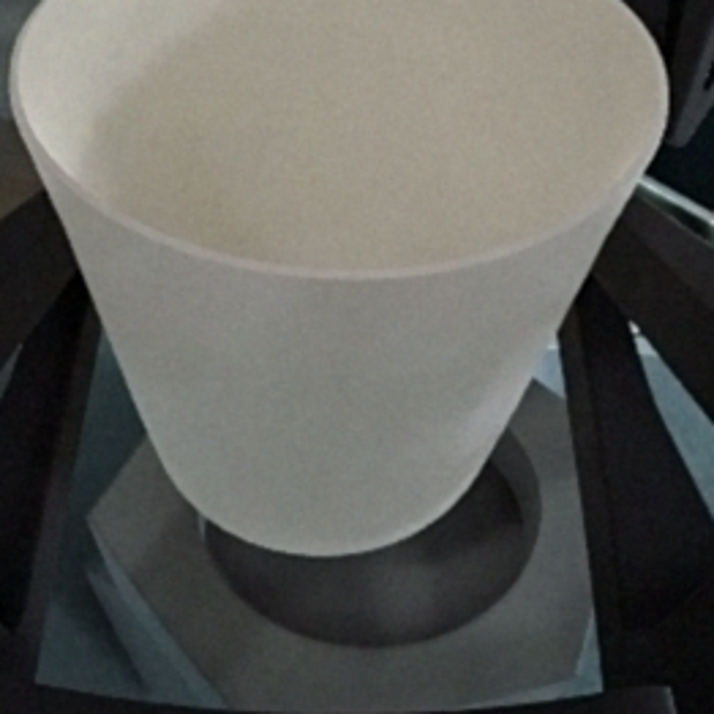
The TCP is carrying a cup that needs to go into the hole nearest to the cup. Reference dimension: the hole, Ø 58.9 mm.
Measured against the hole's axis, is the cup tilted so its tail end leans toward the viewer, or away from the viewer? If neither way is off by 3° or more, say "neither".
neither

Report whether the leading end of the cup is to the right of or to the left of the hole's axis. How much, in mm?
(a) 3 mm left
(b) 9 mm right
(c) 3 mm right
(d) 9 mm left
d

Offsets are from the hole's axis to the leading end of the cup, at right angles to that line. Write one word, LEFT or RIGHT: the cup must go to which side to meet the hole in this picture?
RIGHT

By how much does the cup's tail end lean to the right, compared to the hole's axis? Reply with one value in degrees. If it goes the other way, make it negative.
+0.3

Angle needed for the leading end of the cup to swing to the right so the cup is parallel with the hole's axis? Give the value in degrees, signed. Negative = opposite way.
+0.3
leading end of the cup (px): (321, 421)
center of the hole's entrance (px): (371, 498)
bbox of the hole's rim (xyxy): [198, 371, 541, 648]
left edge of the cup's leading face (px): (163, 401)
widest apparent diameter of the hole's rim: 343 px
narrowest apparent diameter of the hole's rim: 276 px
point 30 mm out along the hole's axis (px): (384, 411)
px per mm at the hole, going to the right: 5.9
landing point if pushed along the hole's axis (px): (317, 489)
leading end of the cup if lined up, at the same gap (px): (381, 431)
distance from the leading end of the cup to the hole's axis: 9 mm
